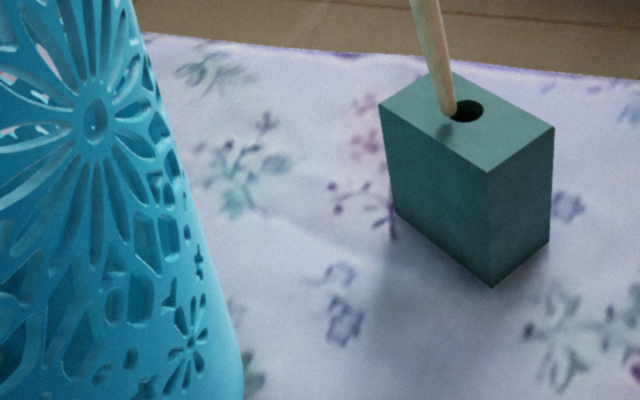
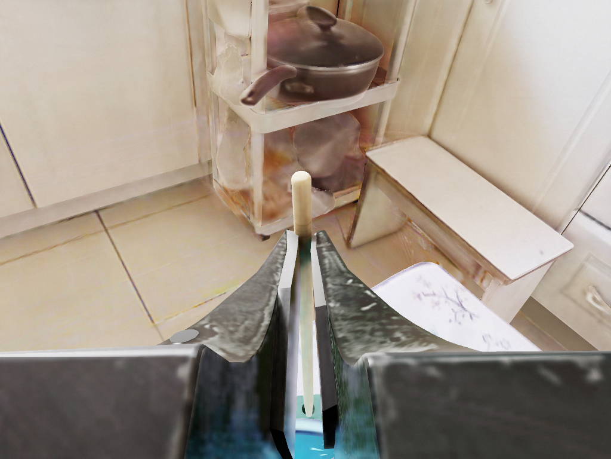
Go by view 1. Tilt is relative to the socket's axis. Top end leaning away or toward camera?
away

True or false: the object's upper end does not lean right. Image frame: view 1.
true

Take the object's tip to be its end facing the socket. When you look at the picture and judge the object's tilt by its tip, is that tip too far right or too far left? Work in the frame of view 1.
The tip is too far right.

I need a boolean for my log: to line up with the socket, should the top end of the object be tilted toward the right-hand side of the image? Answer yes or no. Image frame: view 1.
yes

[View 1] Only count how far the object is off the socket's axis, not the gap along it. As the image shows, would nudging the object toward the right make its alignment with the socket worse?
No

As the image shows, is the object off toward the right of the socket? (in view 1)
No

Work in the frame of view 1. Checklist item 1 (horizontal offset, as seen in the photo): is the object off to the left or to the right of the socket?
Left

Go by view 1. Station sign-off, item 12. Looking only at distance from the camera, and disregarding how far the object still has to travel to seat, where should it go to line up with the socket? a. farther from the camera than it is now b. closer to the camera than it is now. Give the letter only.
a

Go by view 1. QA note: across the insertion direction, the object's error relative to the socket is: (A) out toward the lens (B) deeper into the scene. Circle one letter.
A

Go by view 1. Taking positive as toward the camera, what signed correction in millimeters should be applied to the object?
-2.7 mm
